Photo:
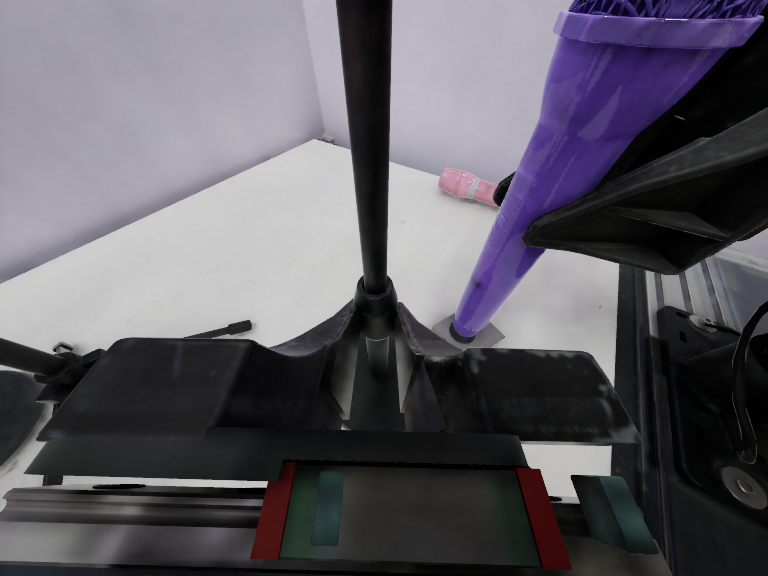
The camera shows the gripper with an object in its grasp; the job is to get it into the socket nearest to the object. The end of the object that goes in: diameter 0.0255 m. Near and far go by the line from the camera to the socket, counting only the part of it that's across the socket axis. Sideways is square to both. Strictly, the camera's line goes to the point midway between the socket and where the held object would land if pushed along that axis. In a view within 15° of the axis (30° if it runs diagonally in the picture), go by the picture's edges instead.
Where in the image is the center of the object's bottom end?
[465, 326]
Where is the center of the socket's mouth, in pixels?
[462, 331]
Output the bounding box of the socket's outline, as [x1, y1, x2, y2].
[449, 320, 475, 343]
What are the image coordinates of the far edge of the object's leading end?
[470, 317]
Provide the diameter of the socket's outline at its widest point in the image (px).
28 px
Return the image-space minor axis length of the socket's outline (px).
22 px
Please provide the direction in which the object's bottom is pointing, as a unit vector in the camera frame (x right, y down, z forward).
[0.00, 0.61, 0.80]
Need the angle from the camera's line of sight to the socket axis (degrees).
32 deg
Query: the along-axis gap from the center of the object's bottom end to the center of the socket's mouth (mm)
4.3 mm
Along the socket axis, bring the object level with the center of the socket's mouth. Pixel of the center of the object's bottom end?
[464, 328]
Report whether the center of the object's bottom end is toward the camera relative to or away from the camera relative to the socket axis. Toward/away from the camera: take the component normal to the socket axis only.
Away
